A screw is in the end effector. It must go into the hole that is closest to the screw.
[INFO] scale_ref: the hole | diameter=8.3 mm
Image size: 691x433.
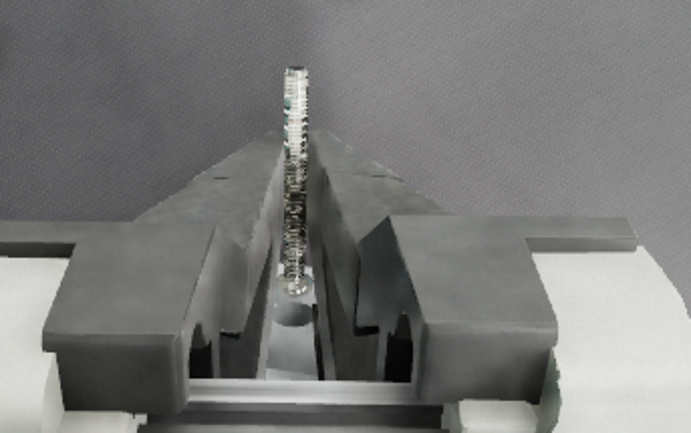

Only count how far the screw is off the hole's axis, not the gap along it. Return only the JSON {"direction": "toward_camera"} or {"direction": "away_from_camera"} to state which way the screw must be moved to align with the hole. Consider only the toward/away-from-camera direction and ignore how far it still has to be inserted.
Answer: {"direction": "toward_camera"}
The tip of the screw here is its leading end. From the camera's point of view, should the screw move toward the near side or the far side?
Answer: Toward the near side.
